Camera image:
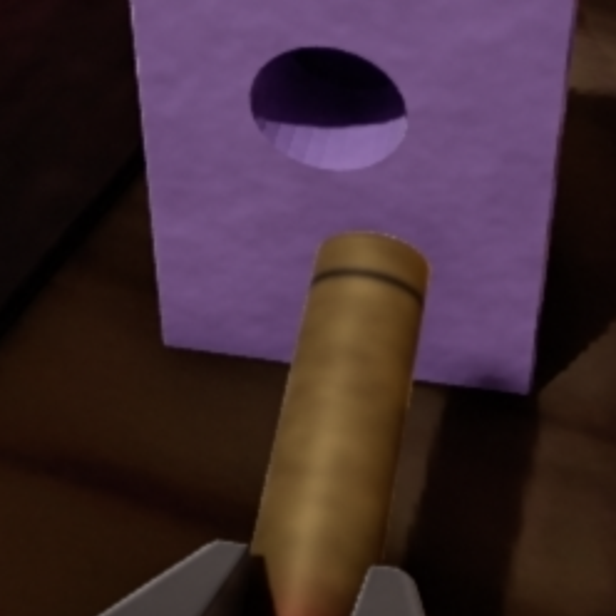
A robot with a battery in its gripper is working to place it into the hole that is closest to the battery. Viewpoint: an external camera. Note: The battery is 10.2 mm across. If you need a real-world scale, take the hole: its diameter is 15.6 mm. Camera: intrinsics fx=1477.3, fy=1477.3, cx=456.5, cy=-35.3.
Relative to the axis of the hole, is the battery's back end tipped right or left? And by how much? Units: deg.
Right, 3°

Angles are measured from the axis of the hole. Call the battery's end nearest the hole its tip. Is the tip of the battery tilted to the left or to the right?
The tip is tilted to the left.

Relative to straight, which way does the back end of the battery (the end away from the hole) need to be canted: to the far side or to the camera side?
Camera side

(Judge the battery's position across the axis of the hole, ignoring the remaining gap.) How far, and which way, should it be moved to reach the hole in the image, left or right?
7.7 mm left

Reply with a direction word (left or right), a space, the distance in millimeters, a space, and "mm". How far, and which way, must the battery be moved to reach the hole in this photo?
left 7.7 mm

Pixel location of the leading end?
[376, 246]

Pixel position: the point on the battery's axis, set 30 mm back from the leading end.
[310, 591]

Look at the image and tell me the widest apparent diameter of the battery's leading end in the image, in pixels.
112 px

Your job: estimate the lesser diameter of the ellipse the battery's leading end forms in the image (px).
55 px

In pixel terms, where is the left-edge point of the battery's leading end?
[321, 234]

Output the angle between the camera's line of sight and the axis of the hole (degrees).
42°

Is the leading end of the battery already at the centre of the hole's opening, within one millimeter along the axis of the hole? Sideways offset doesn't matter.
No

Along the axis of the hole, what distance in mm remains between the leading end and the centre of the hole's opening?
15.4 mm

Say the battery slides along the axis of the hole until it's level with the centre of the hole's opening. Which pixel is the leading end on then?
[403, 133]
